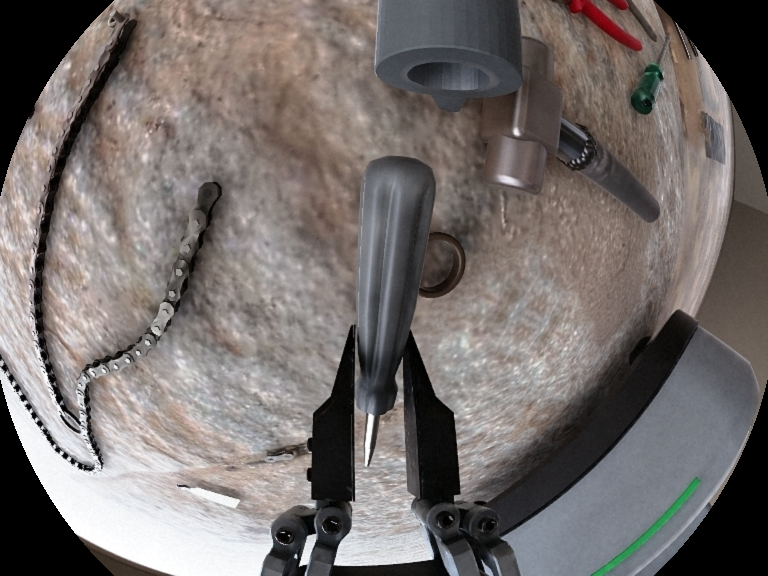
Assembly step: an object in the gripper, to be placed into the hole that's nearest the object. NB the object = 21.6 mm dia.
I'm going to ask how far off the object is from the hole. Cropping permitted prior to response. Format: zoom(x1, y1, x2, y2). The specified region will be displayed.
zoom(150, 0, 620, 470)
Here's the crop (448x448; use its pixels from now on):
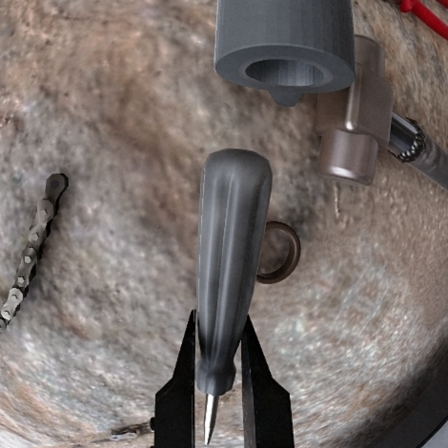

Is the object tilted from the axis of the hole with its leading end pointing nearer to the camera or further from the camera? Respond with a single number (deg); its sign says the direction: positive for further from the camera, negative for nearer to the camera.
+3

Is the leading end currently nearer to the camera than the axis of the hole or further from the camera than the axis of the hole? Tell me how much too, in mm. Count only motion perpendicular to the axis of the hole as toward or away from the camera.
nearer, 5.8 mm

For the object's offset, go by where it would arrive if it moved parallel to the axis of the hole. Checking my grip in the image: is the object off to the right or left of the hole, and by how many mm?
Left, 12.9 mm

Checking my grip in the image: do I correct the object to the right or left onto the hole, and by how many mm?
Right, 12.9 mm

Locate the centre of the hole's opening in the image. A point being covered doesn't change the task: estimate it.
(284, 74)

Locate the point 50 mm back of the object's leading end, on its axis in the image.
(223, 301)

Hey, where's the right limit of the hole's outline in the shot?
(324, 79)

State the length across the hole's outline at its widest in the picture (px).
81 px

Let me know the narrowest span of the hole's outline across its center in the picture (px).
26 px

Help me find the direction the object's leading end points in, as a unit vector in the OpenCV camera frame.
[0.10, -0.92, -0.37]

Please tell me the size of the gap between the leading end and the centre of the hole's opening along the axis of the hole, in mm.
27.9 mm

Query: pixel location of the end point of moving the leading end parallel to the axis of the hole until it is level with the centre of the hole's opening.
(243, 65)

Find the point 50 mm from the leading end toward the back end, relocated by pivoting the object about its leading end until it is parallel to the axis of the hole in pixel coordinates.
(231, 299)
